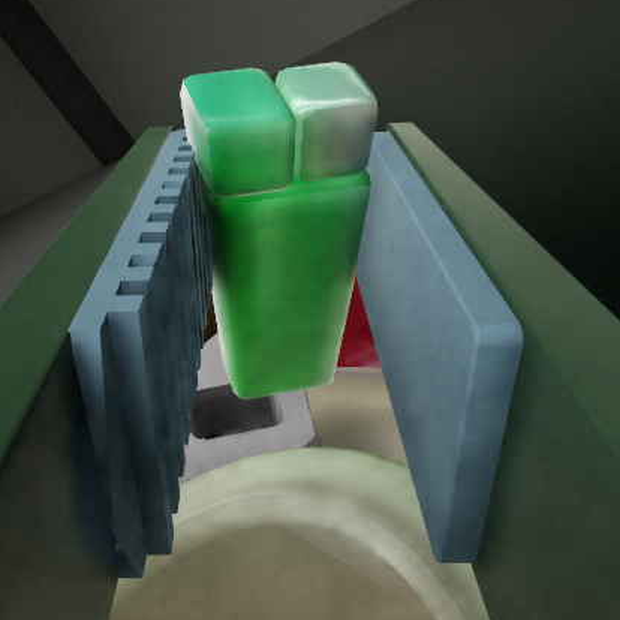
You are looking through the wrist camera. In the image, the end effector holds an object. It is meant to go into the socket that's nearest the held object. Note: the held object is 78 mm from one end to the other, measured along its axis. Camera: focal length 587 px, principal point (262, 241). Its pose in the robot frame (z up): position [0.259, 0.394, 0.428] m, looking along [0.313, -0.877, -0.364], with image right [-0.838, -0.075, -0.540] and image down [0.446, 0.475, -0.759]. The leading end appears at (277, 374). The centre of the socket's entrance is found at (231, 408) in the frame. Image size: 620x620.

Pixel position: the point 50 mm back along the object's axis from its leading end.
(285, 238)
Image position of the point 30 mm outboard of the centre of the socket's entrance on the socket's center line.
(216, 359)
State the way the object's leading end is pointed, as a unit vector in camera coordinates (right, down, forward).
[0.00, 0.58, 0.81]
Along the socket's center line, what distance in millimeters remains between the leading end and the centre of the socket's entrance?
28 mm
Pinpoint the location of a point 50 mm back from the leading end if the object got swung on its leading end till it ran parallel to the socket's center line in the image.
(261, 237)
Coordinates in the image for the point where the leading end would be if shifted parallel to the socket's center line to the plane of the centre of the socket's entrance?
(283, 419)
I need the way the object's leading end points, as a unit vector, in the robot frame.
[0.52, -0.44, -0.74]
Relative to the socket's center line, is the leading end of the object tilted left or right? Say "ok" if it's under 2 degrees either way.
left
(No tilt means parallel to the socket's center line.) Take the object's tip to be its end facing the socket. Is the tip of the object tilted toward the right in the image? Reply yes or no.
no
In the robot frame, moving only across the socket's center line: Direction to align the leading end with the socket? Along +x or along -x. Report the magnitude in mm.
+x, 11 mm
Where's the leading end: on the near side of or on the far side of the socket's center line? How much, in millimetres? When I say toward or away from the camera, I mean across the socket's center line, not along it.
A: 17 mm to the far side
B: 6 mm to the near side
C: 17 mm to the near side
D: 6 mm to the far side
B
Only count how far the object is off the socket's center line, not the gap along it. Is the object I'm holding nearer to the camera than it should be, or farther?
It's nearer than it should be.
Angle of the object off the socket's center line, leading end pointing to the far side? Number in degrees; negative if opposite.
+1.2
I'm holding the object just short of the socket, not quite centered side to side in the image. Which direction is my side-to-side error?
Rightward.
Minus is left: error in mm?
12 mm
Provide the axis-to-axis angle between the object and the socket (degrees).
4.1 degrees
